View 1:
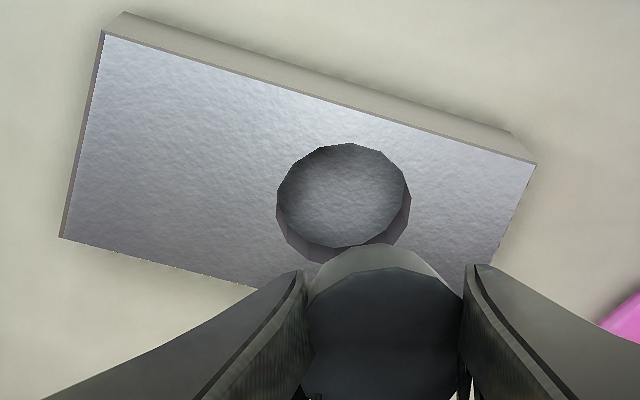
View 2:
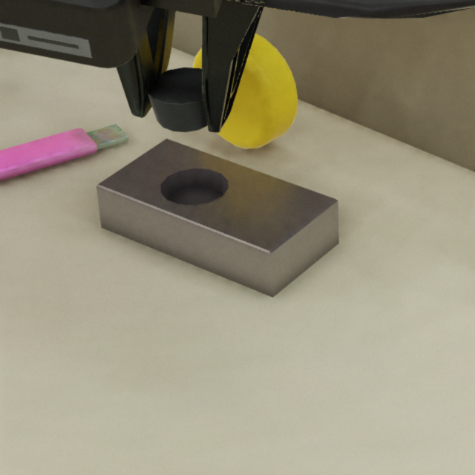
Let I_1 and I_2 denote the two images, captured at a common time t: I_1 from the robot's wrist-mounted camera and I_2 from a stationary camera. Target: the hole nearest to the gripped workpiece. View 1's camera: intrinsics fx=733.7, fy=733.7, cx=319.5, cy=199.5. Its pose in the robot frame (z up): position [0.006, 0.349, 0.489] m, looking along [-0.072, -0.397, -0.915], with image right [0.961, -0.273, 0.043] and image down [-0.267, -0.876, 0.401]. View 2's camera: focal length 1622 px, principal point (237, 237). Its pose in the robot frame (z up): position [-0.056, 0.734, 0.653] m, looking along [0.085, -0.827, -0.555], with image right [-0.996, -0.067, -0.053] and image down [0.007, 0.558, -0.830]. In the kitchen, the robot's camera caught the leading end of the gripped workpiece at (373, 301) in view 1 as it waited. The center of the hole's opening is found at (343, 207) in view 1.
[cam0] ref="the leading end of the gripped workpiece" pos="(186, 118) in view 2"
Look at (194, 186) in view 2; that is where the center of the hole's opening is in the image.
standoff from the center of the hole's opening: 22.2 mm

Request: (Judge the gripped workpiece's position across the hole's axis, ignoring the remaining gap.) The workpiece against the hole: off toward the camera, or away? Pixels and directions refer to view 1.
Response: away

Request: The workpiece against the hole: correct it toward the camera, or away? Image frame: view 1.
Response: toward the camera
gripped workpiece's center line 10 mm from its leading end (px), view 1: (382, 343)
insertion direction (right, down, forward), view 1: [-0.04, -0.40, 0.92]
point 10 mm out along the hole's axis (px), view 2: (192, 159)
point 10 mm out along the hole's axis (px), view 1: (348, 235)
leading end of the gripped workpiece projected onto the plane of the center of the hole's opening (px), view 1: (358, 229)
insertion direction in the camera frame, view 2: [0.05, 0.83, 0.56]

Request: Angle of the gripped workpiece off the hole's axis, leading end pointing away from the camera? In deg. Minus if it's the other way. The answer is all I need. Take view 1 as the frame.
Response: 1

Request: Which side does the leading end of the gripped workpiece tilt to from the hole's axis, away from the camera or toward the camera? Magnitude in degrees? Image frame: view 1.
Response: 1° away
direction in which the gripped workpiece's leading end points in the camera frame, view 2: [0.06, 0.82, 0.57]
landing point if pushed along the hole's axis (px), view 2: (191, 178)
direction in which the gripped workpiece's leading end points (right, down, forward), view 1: [-0.04, -0.38, 0.92]

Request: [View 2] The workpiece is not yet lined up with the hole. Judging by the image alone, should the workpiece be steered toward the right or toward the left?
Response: Toward the right
